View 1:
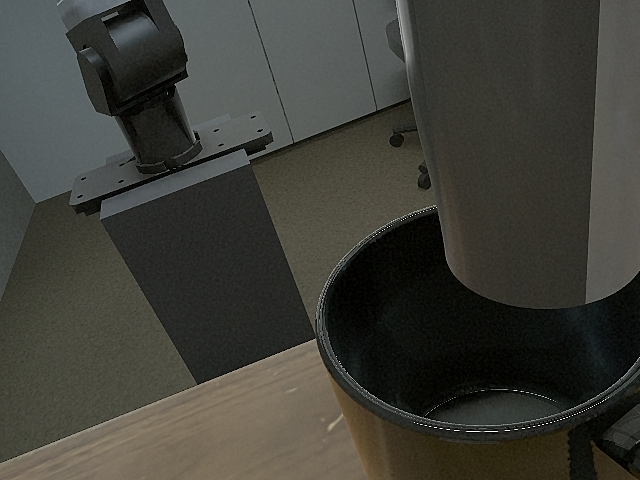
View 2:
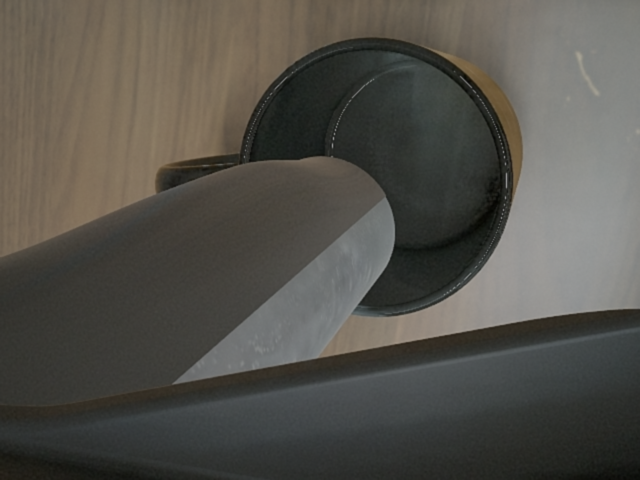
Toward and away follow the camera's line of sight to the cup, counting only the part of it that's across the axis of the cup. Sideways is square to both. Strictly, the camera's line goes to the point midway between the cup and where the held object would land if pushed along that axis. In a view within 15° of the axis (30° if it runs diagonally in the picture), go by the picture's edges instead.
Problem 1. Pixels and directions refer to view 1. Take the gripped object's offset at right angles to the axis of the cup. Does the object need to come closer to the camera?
No.
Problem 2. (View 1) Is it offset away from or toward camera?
Toward
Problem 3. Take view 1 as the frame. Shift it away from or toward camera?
Away
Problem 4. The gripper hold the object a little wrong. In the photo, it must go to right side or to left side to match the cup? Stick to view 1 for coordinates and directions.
Left side
